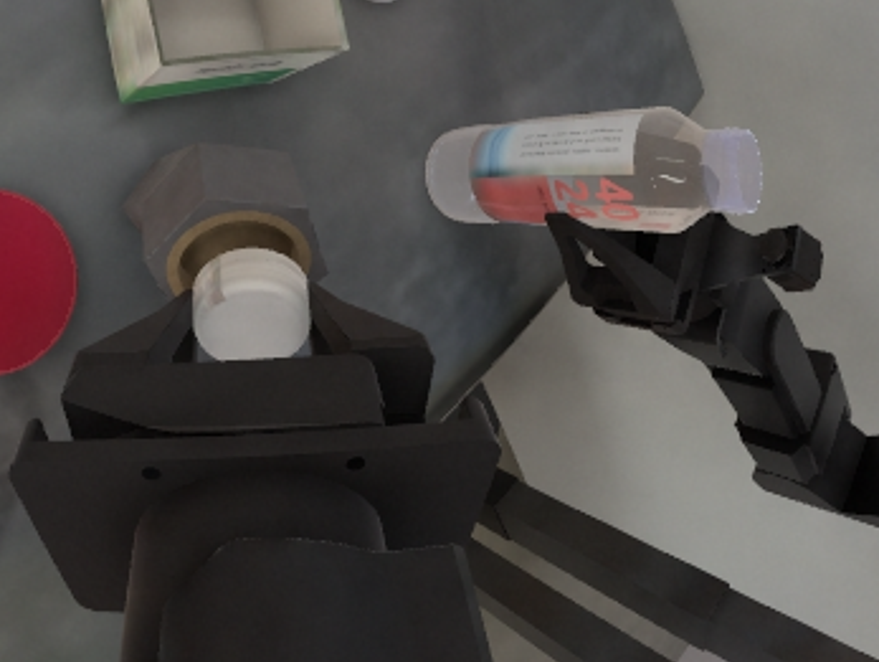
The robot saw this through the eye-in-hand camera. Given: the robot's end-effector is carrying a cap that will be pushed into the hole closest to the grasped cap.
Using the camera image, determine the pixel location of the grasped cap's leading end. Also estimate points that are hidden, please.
[250, 291]

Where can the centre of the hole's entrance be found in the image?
[239, 268]

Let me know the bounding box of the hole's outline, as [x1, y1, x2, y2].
[178, 220, 299, 310]

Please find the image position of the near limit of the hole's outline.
[230, 221]

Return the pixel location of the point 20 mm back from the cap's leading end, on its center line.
[252, 330]

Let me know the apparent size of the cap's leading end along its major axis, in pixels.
115 px

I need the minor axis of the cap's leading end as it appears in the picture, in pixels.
86 px

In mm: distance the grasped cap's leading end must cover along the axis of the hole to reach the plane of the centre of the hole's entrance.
10.8 mm

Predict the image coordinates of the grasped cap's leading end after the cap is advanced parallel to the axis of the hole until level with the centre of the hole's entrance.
[247, 271]

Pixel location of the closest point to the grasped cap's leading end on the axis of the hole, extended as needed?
[242, 289]

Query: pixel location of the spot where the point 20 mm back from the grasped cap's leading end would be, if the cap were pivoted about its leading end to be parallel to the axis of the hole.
[258, 333]

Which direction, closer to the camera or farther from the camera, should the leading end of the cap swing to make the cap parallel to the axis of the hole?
closer

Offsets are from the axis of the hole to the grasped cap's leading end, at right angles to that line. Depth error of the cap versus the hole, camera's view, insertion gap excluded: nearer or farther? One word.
farther

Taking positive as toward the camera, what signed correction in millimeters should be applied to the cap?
+2.2 mm

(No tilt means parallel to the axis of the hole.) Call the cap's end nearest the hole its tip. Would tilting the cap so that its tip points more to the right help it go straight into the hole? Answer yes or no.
no

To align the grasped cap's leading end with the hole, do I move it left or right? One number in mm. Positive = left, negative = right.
2.7

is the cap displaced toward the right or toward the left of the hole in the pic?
toward the right
